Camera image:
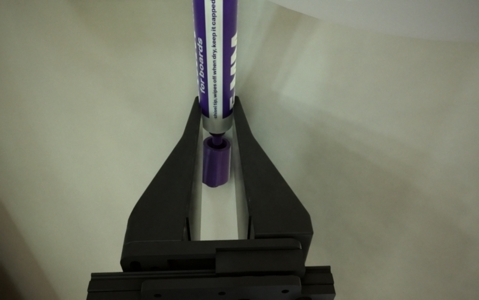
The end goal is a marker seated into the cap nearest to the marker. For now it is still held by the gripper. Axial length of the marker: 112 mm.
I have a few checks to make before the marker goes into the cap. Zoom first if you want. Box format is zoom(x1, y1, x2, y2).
zoom(160, 80, 260, 180)
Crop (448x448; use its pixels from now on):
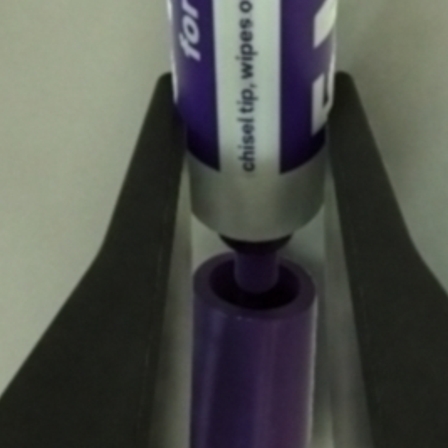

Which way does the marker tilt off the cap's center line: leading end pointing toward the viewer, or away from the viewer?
away

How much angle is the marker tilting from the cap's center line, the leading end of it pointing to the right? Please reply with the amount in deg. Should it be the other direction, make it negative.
4

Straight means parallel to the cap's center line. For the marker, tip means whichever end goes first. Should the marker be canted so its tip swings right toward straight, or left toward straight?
Left

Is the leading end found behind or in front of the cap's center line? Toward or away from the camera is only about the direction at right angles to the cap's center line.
in front

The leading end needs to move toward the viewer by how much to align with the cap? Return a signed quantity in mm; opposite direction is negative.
-2.3

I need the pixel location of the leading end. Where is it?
[256, 286]

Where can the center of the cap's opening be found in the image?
[254, 283]

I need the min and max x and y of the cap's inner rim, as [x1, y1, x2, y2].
[208, 257, 300, 309]

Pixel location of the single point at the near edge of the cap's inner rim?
[251, 309]

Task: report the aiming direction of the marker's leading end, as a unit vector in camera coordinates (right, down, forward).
[-0.04, 0.58, 0.82]

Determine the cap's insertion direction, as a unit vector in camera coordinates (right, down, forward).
[-0.12, 0.81, 0.57]

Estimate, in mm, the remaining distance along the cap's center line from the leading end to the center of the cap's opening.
1.2 mm

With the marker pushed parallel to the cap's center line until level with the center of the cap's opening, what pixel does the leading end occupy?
[255, 294]

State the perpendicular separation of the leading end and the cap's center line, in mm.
2.3 mm
